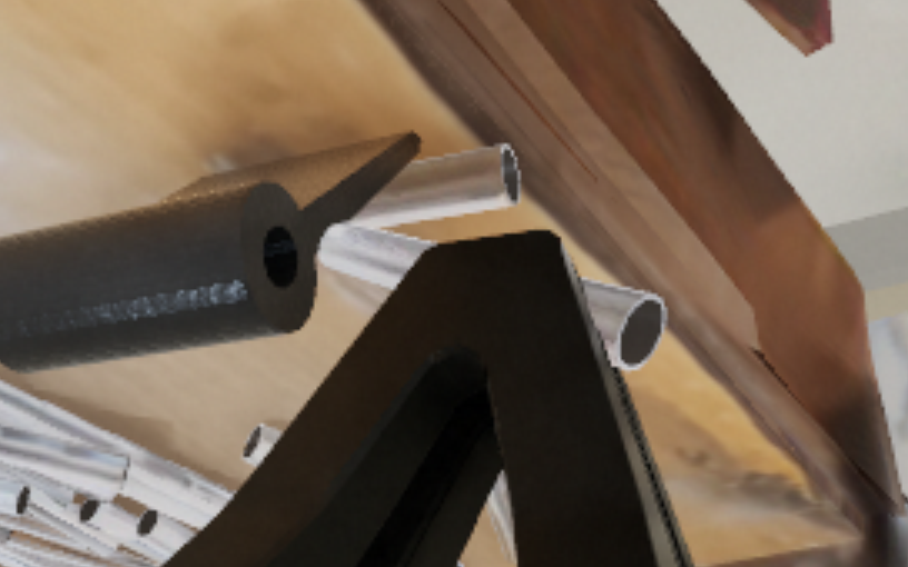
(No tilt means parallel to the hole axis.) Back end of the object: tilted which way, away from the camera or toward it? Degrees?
Toward the camera, 21°

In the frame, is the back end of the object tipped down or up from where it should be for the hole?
down

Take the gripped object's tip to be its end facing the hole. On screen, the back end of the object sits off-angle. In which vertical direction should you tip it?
Up

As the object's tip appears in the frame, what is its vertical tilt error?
Tip tilted up
